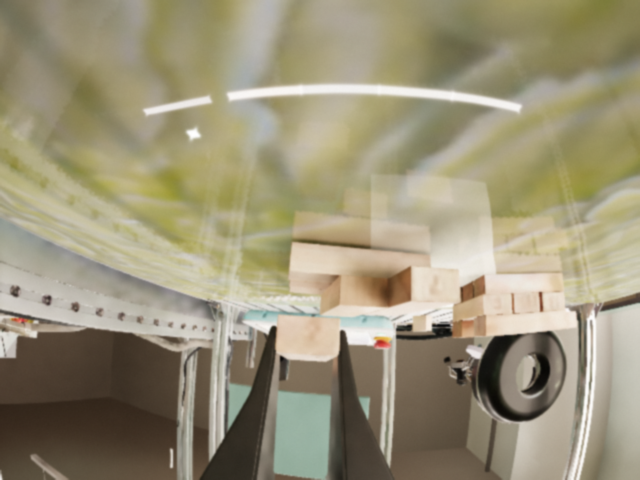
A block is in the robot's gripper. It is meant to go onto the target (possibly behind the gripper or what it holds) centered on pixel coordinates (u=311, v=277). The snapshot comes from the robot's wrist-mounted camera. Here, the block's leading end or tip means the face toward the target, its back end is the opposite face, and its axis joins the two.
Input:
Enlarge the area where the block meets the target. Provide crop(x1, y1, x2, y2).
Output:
crop(250, 260, 380, 390)
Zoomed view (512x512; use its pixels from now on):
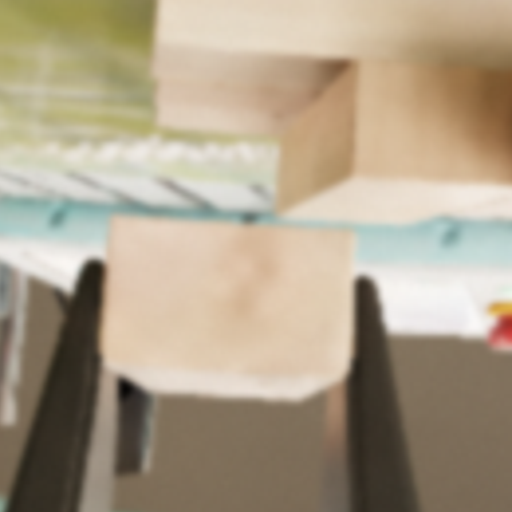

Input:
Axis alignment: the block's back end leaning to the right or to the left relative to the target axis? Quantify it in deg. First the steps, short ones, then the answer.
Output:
Leading end at (230, 273)
10 mm back along its center line: (225, 350)
If it were straight, that would be at (224, 350)
The difference has a component of 0.7 px to the right
At about 7.92 px/mm, that's 0.7 / 7.92 = 0.1 mm
Its back end leans asin(0.1 / 10) = 1° that way, so its leading end points to the left
Answer: 1 degree right

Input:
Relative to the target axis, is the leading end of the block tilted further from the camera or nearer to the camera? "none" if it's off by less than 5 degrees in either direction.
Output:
further

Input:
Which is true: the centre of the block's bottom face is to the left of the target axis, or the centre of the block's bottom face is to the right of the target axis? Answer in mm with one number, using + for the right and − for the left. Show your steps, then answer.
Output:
Leading end at (230, 273), target at (243, 69)
Gap along the axis ≈ 26.9 mm
Pushed straight on, it lands at (244, 69)
Its miss has a component of 0.2 px to the right
Scale that way ≈ 7.58 px/mm
Offset = 0.2 / 7.58 = 0.0 mm
Answer: 0.0

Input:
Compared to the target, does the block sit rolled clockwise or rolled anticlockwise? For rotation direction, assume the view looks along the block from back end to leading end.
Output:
anticlockwise

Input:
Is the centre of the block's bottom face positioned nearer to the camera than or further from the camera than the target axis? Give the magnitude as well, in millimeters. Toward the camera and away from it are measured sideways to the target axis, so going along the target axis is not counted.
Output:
Unclear from this view: probably between 9.0 mm nearer and 3.0 mm further. A closer look or another angle would help.

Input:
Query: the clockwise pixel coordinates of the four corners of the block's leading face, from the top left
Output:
(109, 213), (356, 228), (304, 308), (152, 299)

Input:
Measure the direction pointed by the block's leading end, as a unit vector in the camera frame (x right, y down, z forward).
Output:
[0.05, -0.90, 0.42]

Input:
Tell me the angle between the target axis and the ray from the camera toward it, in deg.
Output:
79

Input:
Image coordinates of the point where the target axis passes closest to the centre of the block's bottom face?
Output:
(229, 273)
